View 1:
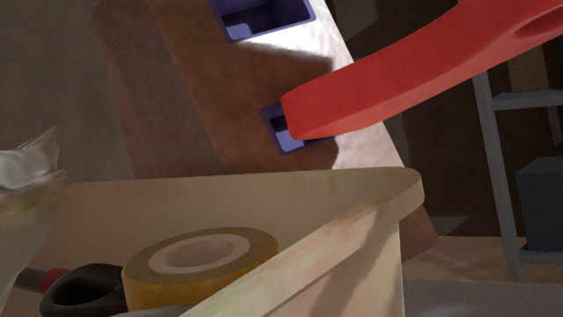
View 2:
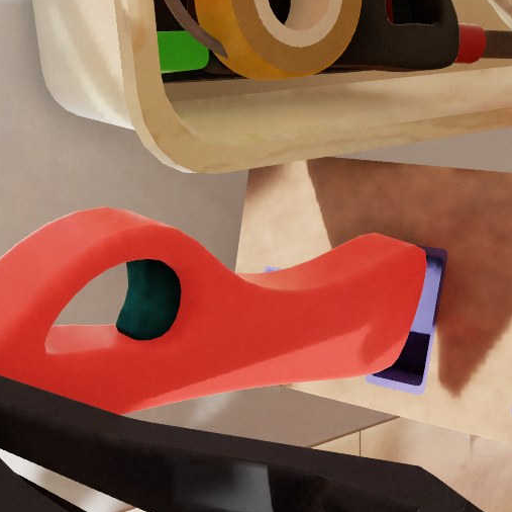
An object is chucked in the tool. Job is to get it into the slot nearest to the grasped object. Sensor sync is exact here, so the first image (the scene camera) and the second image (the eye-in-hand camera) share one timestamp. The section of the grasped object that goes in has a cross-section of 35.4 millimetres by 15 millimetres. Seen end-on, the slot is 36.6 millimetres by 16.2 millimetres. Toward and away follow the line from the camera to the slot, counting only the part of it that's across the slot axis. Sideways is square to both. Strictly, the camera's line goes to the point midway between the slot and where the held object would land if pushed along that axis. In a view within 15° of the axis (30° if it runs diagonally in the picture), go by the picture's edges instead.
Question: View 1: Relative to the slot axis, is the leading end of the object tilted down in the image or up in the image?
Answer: up

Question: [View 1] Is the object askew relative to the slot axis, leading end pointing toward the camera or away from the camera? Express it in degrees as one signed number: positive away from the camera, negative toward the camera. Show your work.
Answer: Leading end at (315, 117)
50 mm back along its center line: (410, 68)
If it were straight, that would be at (400, 57)
The difference has a component of 1.6 px away from the camera
At about 2.39 px/mm, that's 1.6 / 2.39 = 0.7 mm
Its tail end leans asin(0.7 / 50) = 1° that way, so its leading end points toward the camera
Answer: -1

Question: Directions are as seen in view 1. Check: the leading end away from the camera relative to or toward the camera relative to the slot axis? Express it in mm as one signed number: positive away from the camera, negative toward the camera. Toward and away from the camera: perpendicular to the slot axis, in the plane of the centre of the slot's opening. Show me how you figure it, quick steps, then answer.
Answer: View 1: leading end at (315, 117), slot at (314, 116)
View 2: leading end at (395, 301), slot at (405, 318)
Let g be the gap along the axis, d the offset away from view 1's camera, and s the offset downward in view 1
s ≈ 0.3 mm
In view 1 it looks -0.1 mm out along the axis: 0.63 g + 0.78 d = -0.1
In view 2 it looks -4.9 mm across the axis (down is positive): 1.0 d - 0.03 s = -4.9
Solving: g = 5.9 mm, d = -4.9 mm
Answer: -4.9

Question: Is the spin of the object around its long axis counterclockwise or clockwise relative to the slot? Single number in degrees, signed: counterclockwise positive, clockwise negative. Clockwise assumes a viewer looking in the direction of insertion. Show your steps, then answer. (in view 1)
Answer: Across its leading end, its midline runs from (309, 97) to (320, 138)
Matched to the slot, that would run from (306, 97) to (323, 137)
So it's rolled about 8° clockwise
Answer: -8
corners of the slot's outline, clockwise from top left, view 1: (264, 109), (342, 83), (362, 123), (284, 152)
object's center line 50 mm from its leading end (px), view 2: (295, 308)
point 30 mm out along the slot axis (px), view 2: (360, 321)
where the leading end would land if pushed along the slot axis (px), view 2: (403, 300)
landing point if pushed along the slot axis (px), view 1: (306, 124)

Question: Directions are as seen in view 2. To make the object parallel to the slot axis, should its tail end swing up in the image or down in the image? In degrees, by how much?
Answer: up, 1°

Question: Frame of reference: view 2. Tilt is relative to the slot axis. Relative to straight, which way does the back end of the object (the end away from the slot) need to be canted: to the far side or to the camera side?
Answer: Camera side

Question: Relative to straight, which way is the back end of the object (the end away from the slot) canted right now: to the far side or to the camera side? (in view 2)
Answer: Far side
